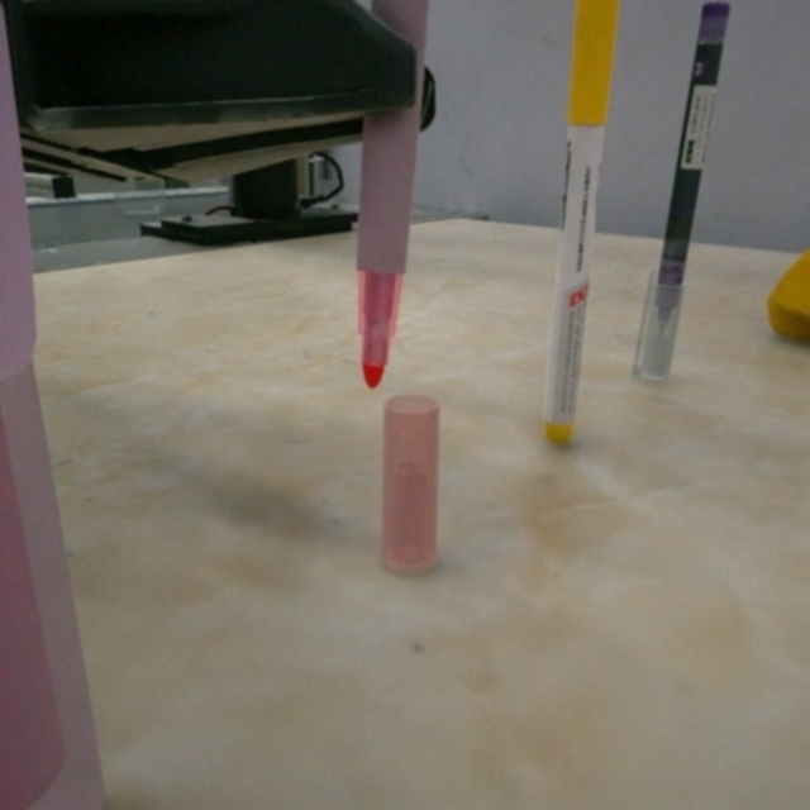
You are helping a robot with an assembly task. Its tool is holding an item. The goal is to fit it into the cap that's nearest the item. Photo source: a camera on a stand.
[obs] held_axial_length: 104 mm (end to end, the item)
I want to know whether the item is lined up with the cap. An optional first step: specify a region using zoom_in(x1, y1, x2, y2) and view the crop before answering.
zoom_in(260, 240, 470, 450)
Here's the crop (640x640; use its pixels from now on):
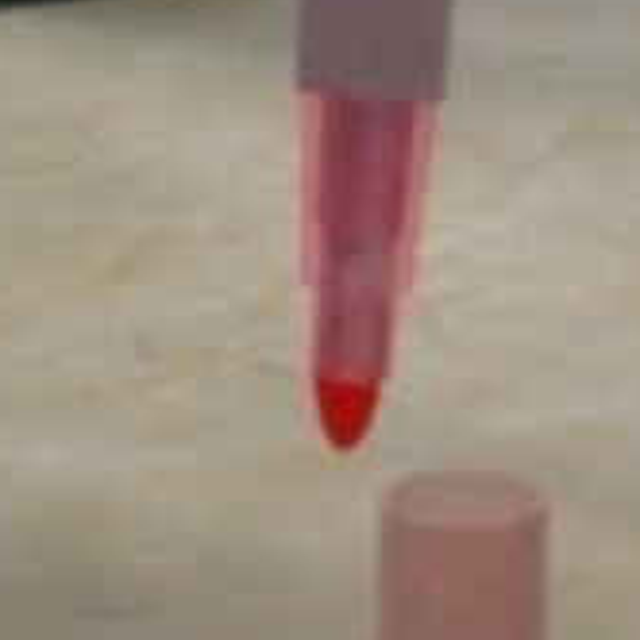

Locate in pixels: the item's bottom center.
(343, 452)

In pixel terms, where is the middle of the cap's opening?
(464, 495)

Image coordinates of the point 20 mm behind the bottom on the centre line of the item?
(362, 184)

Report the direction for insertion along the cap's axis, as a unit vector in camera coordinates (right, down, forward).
[-0.01, 0.94, 0.35]

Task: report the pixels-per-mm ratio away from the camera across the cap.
4.7

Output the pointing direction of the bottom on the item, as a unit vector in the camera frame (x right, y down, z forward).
[-0.08, 0.99, 0.15]

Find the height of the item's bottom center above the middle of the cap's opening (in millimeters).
2

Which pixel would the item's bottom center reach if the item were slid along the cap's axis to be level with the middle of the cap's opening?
(343, 475)

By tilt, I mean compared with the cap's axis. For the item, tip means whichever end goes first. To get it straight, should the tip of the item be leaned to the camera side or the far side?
Lean it 12° to the far side.

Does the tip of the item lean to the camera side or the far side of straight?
It leans to the camera side, by 12°.

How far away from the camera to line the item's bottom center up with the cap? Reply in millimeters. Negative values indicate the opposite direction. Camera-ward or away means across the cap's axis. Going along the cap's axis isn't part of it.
-4

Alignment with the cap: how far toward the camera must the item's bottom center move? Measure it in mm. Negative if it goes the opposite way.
4

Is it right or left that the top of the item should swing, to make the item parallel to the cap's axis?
left

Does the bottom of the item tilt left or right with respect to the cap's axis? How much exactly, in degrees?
4° left
